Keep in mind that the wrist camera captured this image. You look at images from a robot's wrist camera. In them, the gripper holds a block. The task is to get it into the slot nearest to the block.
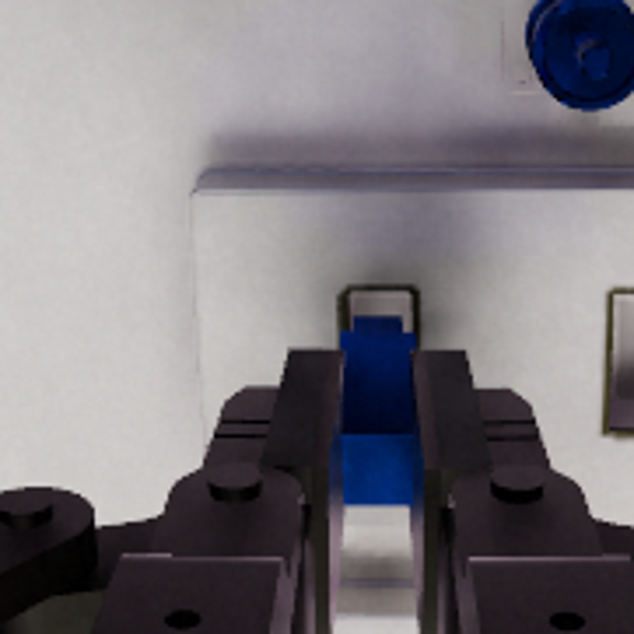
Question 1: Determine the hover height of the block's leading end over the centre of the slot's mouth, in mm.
3.9 mm
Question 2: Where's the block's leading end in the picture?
x=379, y=377
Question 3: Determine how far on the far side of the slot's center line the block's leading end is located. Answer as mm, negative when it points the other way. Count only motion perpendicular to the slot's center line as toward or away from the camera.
0.5
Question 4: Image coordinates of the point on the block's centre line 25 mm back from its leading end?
x=381, y=466
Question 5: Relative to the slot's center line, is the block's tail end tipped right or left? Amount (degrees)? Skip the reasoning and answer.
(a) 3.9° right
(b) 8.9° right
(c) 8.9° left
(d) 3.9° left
a
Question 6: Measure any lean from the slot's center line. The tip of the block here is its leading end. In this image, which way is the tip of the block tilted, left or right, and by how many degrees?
Left, 3.9 degrees
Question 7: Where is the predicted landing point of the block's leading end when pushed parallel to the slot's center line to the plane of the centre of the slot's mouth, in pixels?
x=381, y=366
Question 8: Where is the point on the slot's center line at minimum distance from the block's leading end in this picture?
x=379, y=373
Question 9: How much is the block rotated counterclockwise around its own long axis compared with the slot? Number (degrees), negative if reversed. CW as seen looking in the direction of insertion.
0.7
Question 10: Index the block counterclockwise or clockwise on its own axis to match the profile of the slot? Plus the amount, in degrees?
clockwise, 0.7°
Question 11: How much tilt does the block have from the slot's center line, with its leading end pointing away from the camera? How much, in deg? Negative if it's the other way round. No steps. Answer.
-1.8
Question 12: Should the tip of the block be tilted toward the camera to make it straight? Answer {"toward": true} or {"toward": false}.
{"toward": false}
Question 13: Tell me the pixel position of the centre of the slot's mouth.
x=381, y=363
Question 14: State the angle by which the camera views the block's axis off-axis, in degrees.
24.5°
